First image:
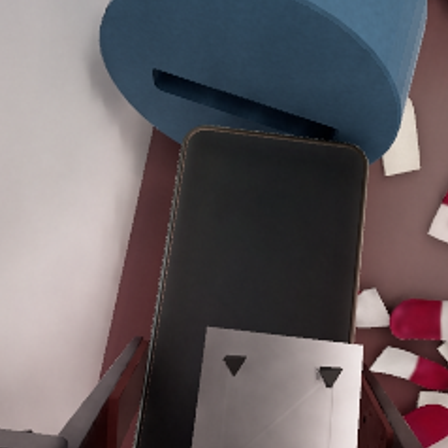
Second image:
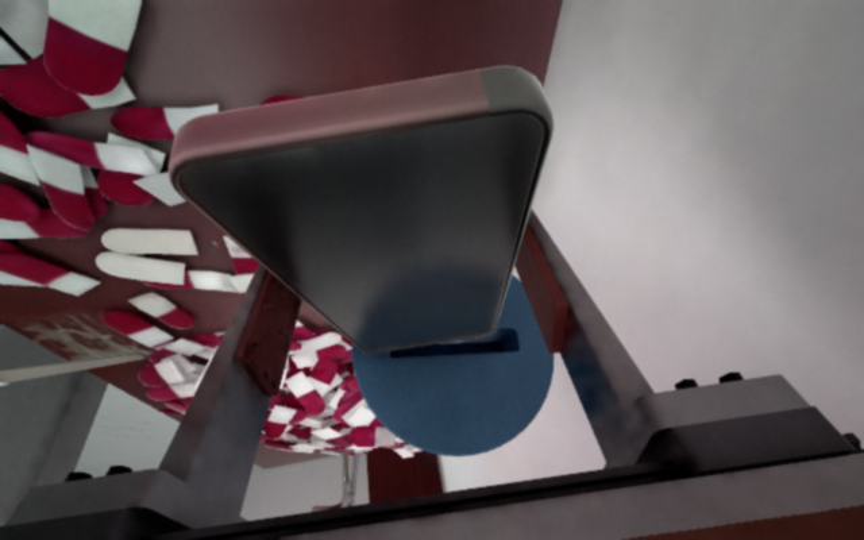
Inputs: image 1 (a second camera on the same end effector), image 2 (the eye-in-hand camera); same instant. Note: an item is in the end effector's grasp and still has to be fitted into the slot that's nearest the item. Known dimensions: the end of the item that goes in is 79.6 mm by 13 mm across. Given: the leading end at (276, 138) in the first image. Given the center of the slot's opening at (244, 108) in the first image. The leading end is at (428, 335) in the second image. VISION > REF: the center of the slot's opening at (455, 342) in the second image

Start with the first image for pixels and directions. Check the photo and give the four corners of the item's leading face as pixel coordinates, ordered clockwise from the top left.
(196, 121), (360, 142), (351, 154), (198, 134)
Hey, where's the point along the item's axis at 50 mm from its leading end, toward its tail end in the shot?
(262, 250)
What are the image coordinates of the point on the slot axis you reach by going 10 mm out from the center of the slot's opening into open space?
(237, 129)
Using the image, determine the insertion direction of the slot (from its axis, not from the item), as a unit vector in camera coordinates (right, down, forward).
[0.30, -0.94, 0.19]
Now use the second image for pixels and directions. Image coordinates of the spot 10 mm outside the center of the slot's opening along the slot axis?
(457, 338)
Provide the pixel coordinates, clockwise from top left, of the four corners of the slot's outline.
(388, 333), (516, 327), (520, 351), (389, 358)
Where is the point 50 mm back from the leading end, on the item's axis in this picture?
(419, 309)
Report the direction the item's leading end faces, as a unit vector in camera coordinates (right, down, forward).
[0.08, 0.42, 0.90]
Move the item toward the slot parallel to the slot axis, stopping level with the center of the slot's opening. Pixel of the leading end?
(427, 338)
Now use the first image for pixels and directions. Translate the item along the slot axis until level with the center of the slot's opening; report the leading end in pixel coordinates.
(280, 125)
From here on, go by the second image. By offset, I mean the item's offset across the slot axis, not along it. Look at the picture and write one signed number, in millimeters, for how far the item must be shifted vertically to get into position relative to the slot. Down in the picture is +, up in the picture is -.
+2.3 mm
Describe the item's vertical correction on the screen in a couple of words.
Move it down
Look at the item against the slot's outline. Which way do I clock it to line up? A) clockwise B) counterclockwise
A
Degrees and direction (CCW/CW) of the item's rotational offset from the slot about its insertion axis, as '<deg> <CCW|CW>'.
4 CCW
